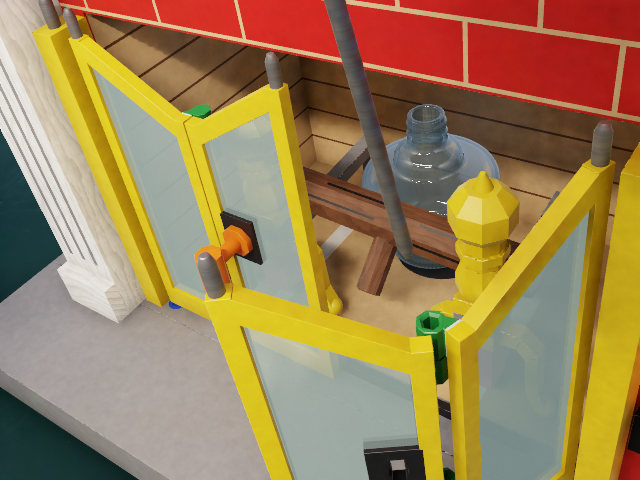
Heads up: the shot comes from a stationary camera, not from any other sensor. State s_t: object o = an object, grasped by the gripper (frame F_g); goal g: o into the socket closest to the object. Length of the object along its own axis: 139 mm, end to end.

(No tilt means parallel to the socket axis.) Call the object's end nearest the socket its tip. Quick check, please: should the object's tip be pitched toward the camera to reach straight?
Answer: Yes

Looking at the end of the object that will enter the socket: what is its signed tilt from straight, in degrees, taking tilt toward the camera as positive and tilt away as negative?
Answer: -3°

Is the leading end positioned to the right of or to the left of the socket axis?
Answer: Left

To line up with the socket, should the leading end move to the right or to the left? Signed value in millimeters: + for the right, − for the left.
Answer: 4.8

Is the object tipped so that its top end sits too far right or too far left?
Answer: left

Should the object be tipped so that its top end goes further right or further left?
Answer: right
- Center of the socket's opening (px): (431, 321)
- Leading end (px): (408, 257)
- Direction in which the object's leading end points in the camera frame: [0.27, 0.69, 0.67]
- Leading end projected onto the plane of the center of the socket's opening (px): (414, 323)
